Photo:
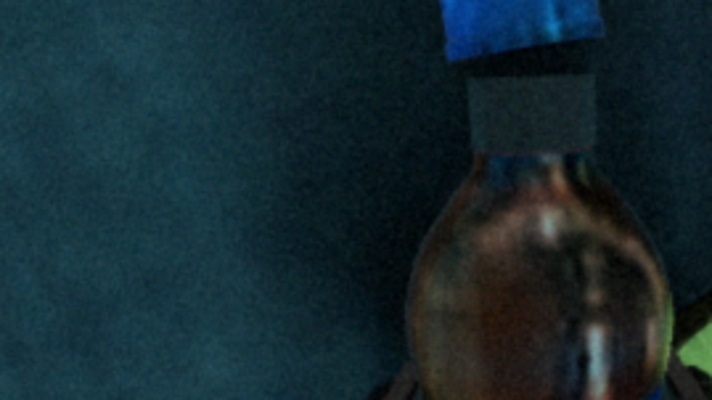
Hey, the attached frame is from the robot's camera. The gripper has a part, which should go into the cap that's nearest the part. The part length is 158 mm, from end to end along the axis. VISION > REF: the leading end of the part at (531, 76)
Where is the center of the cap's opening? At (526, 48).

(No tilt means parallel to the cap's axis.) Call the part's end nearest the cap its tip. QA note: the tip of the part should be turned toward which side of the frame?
Left

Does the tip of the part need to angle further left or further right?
Further left

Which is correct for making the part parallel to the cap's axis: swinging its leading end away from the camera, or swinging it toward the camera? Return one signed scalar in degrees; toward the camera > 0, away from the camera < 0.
+1.3
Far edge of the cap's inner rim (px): (526, 50)
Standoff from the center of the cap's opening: 5.3 mm
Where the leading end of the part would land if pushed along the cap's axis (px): (526, 48)
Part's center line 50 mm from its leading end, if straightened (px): (567, 301)
